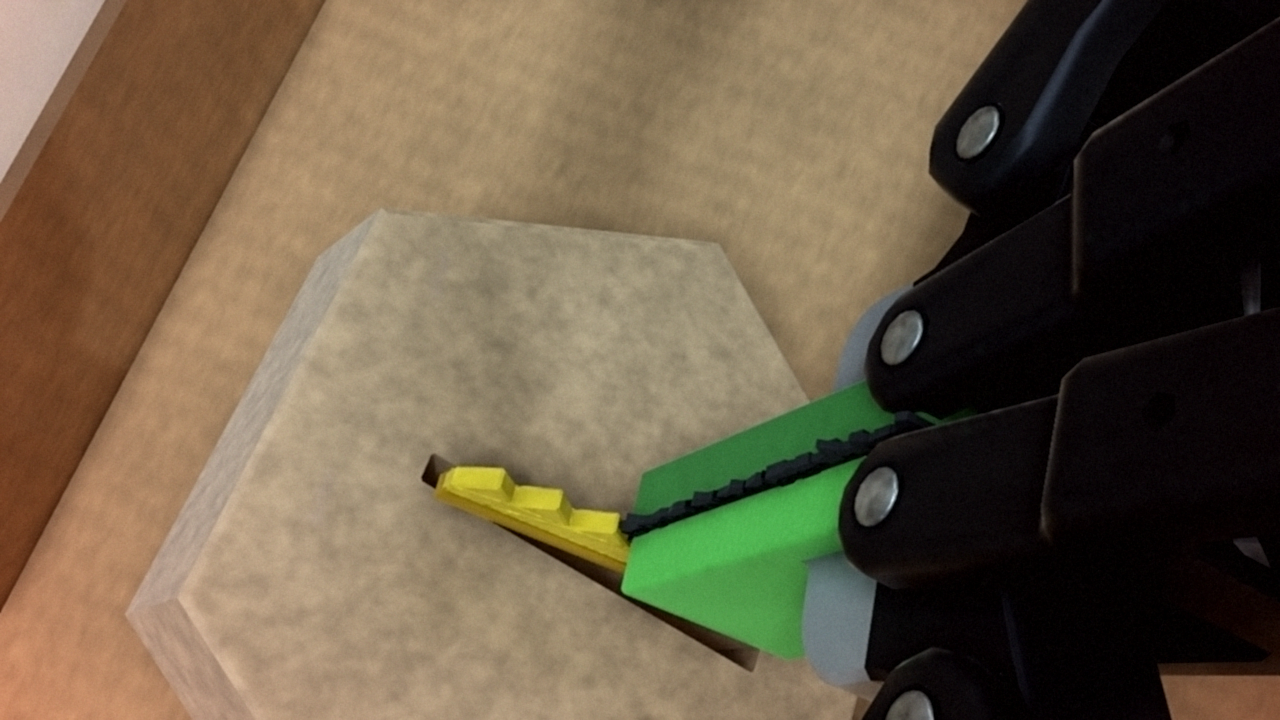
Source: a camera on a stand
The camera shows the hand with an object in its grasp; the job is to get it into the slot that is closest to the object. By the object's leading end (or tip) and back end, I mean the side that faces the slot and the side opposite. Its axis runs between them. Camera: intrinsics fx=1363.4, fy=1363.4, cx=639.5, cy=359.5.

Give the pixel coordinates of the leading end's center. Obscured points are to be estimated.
(630, 564)
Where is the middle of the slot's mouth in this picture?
(601, 569)
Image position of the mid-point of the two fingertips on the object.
(715, 564)
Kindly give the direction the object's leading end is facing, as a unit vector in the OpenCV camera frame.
[-0.51, 0.29, 0.81]
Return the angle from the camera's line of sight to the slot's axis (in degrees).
34°
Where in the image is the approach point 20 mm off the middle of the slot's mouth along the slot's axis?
(703, 548)
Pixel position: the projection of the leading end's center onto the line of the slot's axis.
(633, 562)
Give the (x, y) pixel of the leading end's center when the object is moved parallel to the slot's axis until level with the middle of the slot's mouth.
(598, 571)
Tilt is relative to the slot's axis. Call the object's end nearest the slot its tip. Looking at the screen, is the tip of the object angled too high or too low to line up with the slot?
Too low
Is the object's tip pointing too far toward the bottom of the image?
Yes
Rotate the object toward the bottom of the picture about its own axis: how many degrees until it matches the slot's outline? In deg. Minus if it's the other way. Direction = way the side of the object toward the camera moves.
-6
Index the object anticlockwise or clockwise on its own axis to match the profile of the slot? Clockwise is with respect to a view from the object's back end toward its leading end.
Clockwise
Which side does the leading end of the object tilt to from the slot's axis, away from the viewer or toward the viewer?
Away
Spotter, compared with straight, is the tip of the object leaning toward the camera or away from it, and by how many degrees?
Away from the camera, 3°
